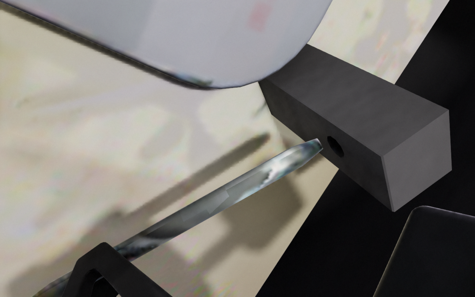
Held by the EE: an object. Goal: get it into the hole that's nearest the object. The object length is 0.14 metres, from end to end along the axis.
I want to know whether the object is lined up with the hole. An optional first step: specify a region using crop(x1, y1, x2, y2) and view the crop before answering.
crop(250, 80, 370, 200)
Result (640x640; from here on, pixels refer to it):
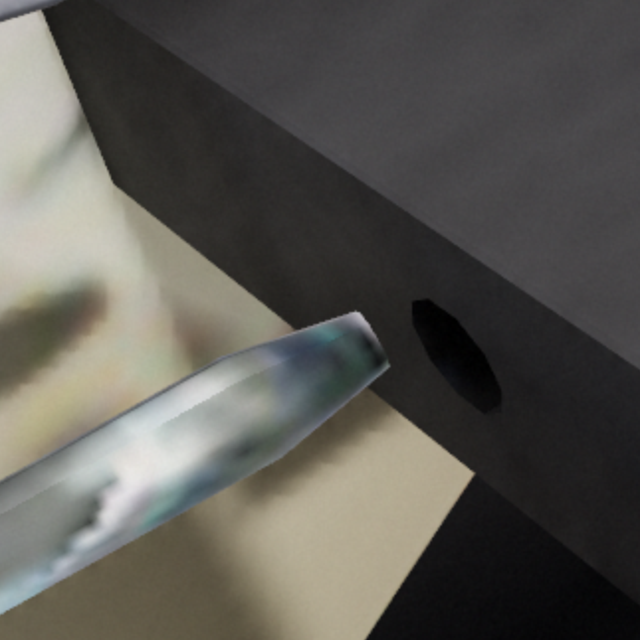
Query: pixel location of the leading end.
(372, 338)
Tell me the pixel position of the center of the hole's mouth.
(456, 356)
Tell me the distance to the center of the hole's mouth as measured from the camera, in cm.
17.3 cm
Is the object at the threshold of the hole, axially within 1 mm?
No
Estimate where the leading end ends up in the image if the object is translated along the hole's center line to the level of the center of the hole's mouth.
(423, 304)
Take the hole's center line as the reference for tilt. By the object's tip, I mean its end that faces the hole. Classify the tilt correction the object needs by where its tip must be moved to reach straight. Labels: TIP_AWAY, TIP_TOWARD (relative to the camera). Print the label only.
TIP_AWAY
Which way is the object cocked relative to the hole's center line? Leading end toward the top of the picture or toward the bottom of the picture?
Down
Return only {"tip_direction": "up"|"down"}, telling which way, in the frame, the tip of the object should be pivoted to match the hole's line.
{"tip_direction": "up"}
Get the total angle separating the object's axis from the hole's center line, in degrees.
11 degrees
